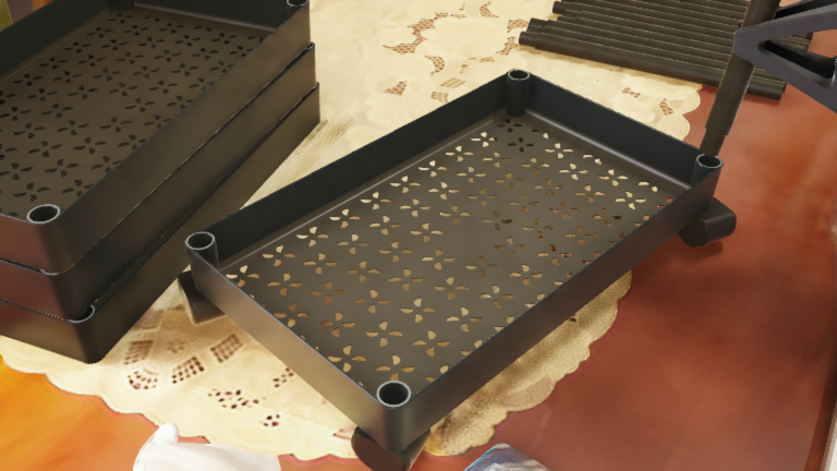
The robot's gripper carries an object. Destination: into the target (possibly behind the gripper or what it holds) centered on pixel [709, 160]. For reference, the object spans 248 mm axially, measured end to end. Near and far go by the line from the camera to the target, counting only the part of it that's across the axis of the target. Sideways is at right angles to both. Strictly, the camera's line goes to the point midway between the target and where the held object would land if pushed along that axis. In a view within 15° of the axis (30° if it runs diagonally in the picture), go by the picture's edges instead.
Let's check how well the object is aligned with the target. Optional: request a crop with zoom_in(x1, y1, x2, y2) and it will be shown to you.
zoom_in(650, 100, 760, 210)
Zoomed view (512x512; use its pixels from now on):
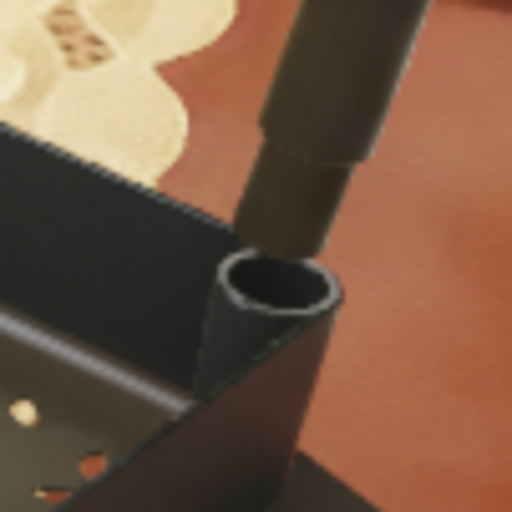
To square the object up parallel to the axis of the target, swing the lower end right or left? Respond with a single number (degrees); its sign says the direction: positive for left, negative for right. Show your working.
Lower end at (276, 238)
30 mm back along its center line: (344, 57)
If it were straight, that would be at (321, 58)
The difference has a component of 22.2 px right
At about 7.42 px/mm, that's 22.2 / 7.42 = 3.0 mm
Its top leans asin(3.0 / 30) = 6° that way, so its lower end points left
So: -6
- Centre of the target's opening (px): (278, 281)
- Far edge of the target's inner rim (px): (284, 257)
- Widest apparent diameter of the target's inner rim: 99 px
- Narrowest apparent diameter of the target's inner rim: 51 px
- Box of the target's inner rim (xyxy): [229, 255, 326, 308]
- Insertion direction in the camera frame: [0.00, 0.78, 0.62]
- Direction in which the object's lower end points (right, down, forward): [-0.12, 0.79, 0.60]
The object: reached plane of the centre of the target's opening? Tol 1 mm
No
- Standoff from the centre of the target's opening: 8.4 mm
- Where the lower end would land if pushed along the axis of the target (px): (264, 286)
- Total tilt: 7°
